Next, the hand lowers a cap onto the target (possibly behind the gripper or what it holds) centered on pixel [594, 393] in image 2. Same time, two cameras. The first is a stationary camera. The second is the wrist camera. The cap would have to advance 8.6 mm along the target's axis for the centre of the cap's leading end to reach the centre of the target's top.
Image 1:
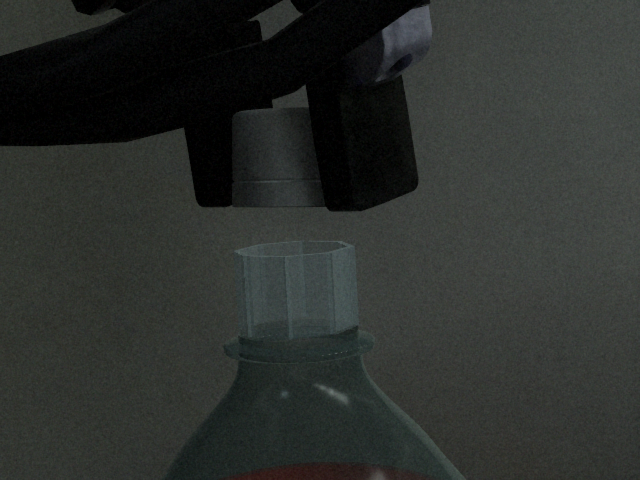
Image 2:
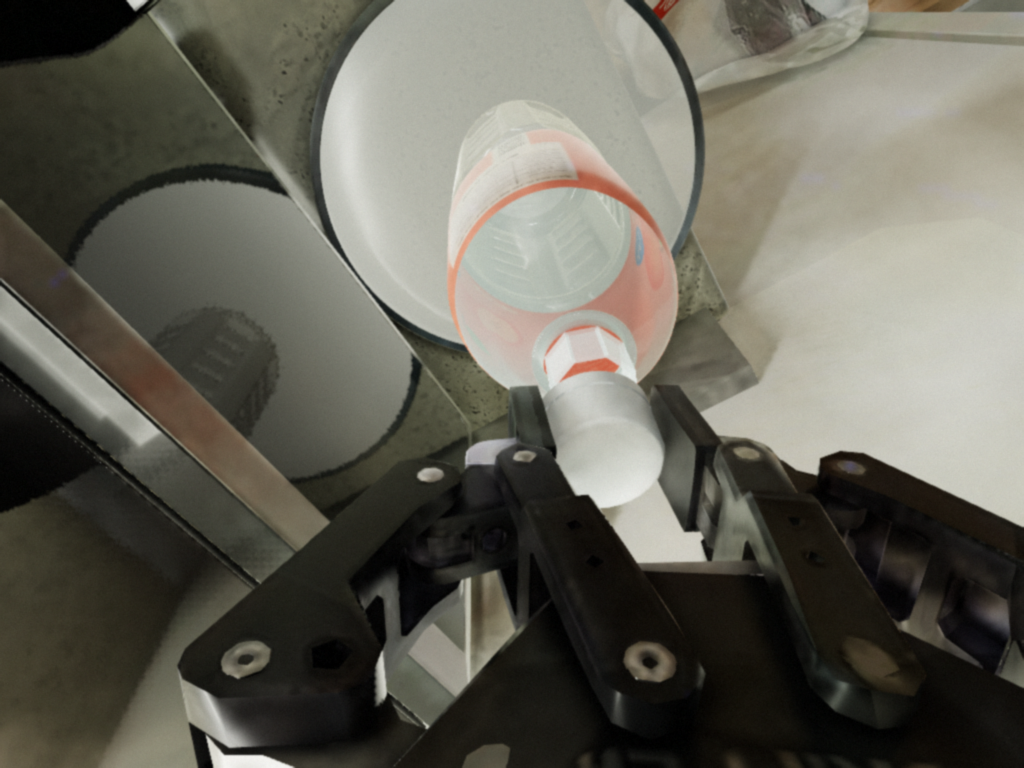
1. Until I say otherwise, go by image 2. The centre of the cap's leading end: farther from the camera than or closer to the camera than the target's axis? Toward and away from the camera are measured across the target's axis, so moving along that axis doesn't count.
Farther

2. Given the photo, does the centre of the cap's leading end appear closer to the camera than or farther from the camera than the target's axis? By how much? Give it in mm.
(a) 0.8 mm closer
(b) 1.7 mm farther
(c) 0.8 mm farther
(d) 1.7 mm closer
b

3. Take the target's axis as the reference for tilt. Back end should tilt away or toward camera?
toward

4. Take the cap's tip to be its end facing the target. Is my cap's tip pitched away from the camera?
No.

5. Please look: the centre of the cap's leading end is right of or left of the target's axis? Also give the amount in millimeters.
Left, 2.5 mm

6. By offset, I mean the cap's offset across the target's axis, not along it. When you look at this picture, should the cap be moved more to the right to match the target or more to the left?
right
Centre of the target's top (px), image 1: (294, 248)
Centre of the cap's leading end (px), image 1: (305, 206)
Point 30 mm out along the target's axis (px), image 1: (286, 105)
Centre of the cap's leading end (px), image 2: (591, 417)
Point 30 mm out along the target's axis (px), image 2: (613, 457)
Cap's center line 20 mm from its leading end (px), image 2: (605, 468)
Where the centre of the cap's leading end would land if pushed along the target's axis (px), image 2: (587, 400)
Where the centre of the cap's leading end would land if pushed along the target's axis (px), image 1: (308, 247)

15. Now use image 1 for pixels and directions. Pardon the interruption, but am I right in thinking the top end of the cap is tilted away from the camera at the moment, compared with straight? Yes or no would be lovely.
Yes

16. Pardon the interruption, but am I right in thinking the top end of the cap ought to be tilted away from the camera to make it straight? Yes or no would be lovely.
No

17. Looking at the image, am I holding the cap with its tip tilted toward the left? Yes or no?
Yes
